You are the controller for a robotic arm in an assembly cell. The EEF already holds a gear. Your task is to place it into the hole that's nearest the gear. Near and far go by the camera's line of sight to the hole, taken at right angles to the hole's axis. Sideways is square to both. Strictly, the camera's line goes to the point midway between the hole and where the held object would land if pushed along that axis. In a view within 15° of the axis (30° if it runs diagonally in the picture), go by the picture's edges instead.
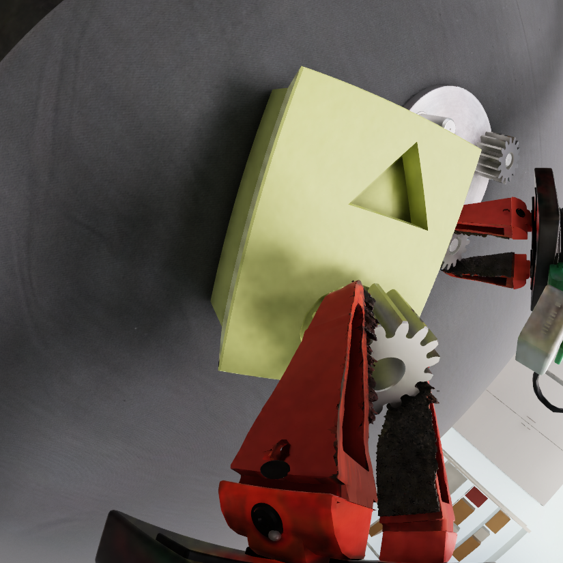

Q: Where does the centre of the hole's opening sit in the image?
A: [349, 331]

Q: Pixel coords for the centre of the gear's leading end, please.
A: [359, 331]

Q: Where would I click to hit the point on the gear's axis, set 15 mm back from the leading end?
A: [373, 355]

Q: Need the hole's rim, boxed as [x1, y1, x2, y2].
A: [299, 285, 395, 370]

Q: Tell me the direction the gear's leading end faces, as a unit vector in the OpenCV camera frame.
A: [-0.25, -0.40, 0.88]

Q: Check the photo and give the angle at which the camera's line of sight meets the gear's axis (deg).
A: 41

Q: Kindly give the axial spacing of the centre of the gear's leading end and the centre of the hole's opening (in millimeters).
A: 13

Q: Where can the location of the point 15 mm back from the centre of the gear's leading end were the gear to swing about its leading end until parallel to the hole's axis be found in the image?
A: [374, 352]

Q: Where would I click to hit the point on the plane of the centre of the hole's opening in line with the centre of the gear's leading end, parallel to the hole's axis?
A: [349, 315]

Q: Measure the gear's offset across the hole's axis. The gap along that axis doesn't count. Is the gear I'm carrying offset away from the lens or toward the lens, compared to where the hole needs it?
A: It's offset toward the lens.

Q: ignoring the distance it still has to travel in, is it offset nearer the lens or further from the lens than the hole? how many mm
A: nearer the lens, 7 mm

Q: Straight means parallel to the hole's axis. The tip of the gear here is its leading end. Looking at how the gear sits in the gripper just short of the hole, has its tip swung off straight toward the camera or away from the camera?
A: Its tip has swung 4° toward the camera.

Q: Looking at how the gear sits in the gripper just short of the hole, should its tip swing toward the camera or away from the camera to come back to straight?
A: Its tip should swing 4° away from the camera.
